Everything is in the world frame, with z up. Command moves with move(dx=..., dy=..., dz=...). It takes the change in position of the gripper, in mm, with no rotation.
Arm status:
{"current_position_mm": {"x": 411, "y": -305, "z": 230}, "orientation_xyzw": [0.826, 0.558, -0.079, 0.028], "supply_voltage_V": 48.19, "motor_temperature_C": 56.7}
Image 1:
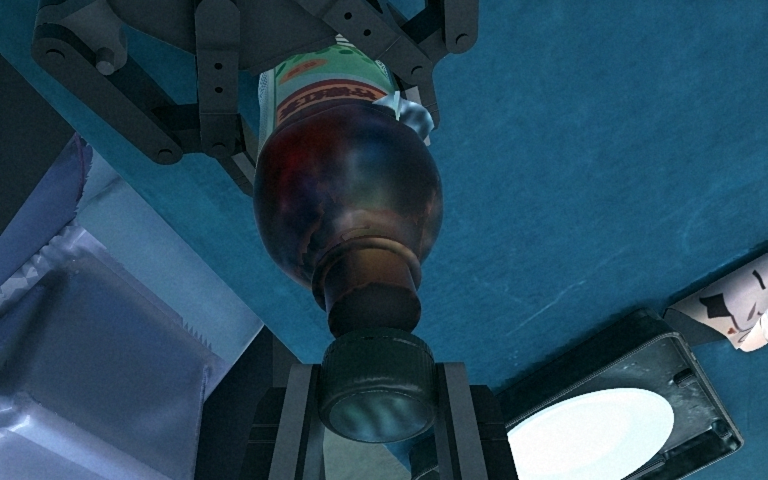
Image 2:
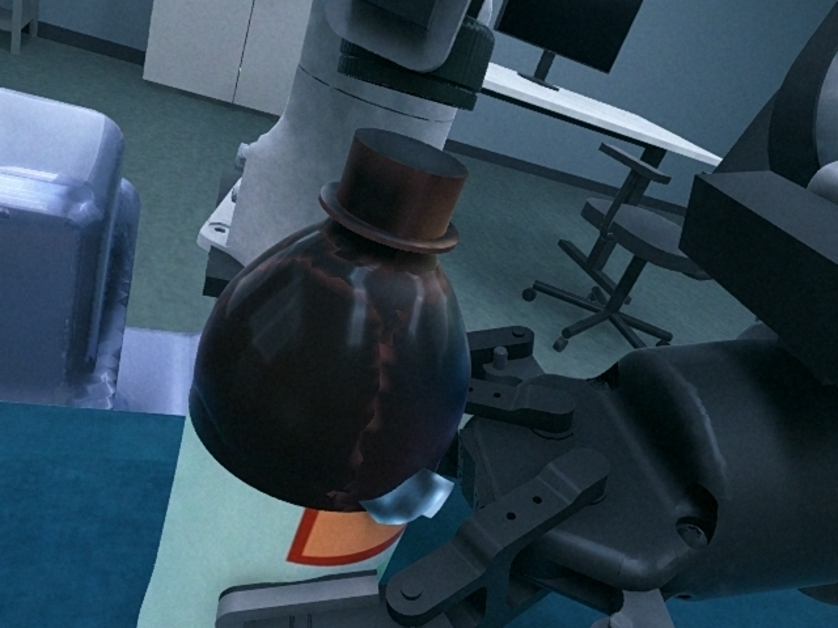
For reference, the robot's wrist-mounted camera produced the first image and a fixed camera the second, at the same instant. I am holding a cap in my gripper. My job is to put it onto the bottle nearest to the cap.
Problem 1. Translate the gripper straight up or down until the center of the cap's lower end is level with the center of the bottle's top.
move(dx=0, dy=0, dz=-10)

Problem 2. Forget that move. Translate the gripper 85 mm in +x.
move(dx=85, dy=0, dz=0)
